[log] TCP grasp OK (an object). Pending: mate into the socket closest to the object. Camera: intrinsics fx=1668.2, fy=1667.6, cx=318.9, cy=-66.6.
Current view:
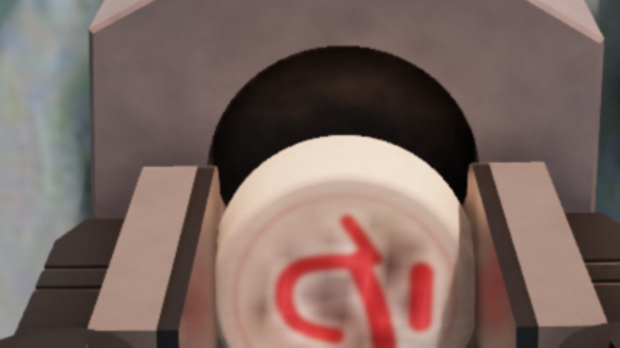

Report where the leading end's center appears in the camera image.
(344, 252)

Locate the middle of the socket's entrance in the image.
(343, 176)

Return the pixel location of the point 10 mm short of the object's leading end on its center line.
(344, 298)

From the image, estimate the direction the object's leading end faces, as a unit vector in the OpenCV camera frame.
[0.01, -0.23, 0.97]

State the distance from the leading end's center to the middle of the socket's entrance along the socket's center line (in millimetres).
1

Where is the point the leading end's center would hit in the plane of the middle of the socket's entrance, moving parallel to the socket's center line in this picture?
(344, 246)

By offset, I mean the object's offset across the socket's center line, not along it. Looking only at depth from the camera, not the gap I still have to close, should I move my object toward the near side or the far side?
Toward the near side.

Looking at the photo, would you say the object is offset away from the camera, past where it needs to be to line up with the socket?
Yes
